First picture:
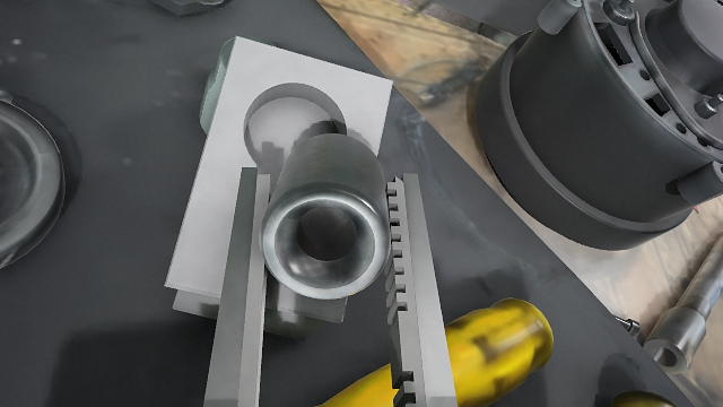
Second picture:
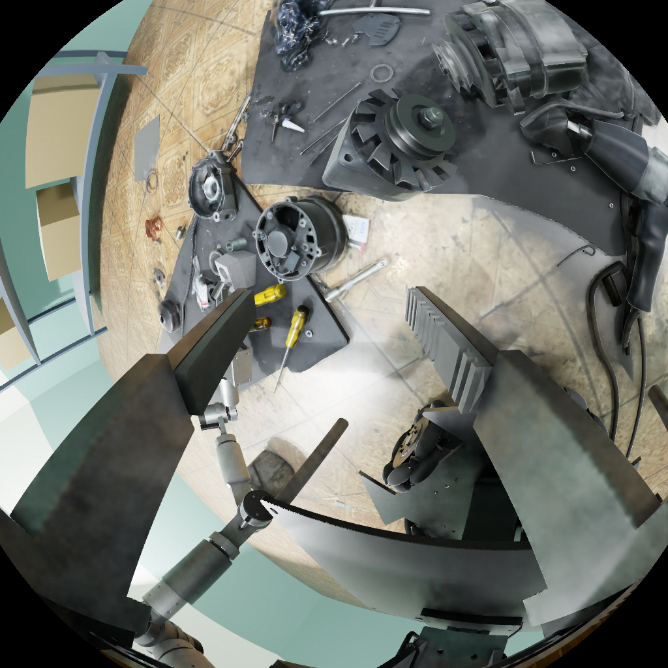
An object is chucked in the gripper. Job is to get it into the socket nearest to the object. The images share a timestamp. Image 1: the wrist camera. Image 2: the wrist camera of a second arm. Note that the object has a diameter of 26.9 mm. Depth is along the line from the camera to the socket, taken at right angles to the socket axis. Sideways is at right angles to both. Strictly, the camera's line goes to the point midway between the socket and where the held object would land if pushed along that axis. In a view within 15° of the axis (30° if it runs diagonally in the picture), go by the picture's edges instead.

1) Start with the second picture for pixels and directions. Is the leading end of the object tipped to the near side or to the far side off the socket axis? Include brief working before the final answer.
If it were straight, the object would be seen about 71° from end-on
It's seen about 95° from end-on
Its tail end leans 95 - 71 = 24° to the far side, so its leading end points to the near side
So: near side

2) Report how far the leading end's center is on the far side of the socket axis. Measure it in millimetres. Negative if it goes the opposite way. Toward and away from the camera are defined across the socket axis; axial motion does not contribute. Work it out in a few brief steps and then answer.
The second picture: leading end at (224, 283), socket at (223, 273)
The first picture: leading end at (332, 183), socket at (296, 131)
Let g be the gap along the axis, d the offset away from the second picture's camera, and s the offset downward in the second picture
s ≈ 18.8 mm
In the second picture it looks 8.3 mm out along the axis: 0.94 g + 0.34 d - 0.01 s = 8.3
In the first picture it looks 12.7 mm across the axis (right is positive): -0.81 d + 0.59 s = 12.7
Solving: g = 9.7 mm, d = -2.0 mm
So: -2.0

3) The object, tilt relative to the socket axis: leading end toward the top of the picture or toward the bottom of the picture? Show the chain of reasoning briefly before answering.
Leading end at (224, 283)
30 mm back along its center line: (217, 296)
If it were straight, that would be at (213, 291)
The difference has a component of 6.7 px toward the bottom of the picture
At about 0.49 px/mm, that's 6.7 / 0.49 = 13.7 mm
Its tail end leans asin(13.7 / 30) = 27° that way, so its leading end points toward the top of the picture
So: up

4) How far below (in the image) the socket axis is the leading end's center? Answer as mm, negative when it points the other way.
18.8

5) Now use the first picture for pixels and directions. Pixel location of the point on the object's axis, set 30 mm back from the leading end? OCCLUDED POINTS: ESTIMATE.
(326, 235)

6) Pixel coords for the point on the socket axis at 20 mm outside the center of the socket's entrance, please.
(302, 106)

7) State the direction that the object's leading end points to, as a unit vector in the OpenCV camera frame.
[0.00, -0.40, 0.92]

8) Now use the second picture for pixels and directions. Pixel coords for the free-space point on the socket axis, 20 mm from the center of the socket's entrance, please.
(215, 278)

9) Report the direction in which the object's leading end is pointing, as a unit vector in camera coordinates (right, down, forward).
[0.52, -0.85, -0.04]

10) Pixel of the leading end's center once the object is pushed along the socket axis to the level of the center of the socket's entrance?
(228, 280)

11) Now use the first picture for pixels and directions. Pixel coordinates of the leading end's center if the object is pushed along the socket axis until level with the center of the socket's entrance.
(327, 190)
